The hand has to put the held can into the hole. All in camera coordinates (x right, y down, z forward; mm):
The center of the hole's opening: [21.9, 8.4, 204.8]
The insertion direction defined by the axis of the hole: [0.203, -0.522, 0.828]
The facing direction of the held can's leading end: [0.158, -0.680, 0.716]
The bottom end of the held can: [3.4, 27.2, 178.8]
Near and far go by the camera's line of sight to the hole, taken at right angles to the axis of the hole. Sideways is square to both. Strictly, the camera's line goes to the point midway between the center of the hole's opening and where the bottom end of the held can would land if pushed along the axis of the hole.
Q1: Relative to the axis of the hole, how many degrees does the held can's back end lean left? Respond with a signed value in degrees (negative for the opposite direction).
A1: -4.1
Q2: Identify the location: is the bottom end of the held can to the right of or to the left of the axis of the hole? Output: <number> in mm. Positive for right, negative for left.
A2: -11.2
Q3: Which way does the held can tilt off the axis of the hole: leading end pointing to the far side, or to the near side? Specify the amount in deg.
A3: 10.6 degrees to the near side
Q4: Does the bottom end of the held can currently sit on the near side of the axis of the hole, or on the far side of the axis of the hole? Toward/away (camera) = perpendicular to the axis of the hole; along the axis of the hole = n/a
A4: far side
